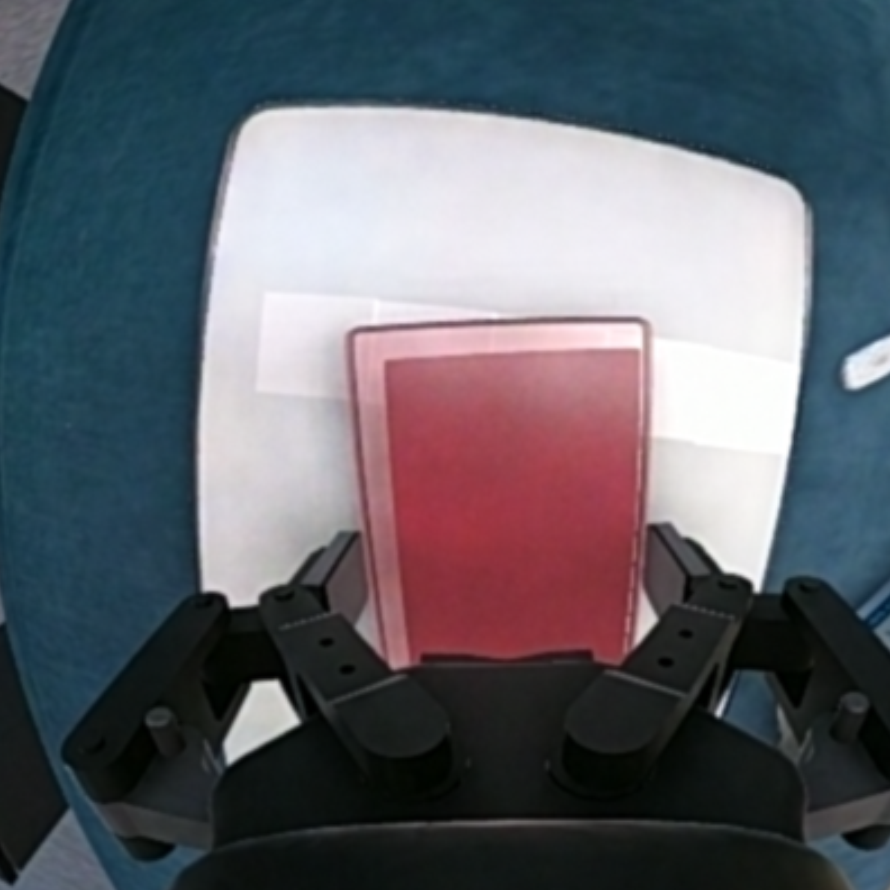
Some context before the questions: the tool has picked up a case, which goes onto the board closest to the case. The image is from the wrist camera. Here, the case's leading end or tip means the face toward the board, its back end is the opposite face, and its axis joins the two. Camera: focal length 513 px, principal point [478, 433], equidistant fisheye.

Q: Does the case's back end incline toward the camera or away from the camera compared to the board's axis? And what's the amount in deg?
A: Away, 2°

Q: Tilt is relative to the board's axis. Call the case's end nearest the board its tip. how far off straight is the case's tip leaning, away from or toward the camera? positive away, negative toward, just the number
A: -2°

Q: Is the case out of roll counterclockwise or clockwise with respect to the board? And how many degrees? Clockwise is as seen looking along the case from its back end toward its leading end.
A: Counterclockwise, 8°

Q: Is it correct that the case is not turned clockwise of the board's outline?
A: Yes

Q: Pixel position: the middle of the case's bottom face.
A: [505, 552]

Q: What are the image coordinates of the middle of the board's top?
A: [501, 538]

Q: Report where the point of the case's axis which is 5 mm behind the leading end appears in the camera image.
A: [505, 559]

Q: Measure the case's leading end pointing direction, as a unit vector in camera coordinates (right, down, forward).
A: [0.03, -0.18, 0.98]

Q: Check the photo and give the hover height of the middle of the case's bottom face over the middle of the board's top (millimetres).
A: 17 mm

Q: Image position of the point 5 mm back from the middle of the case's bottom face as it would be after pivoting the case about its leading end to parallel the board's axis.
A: [507, 558]

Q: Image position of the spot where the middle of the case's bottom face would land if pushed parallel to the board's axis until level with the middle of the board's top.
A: [500, 534]
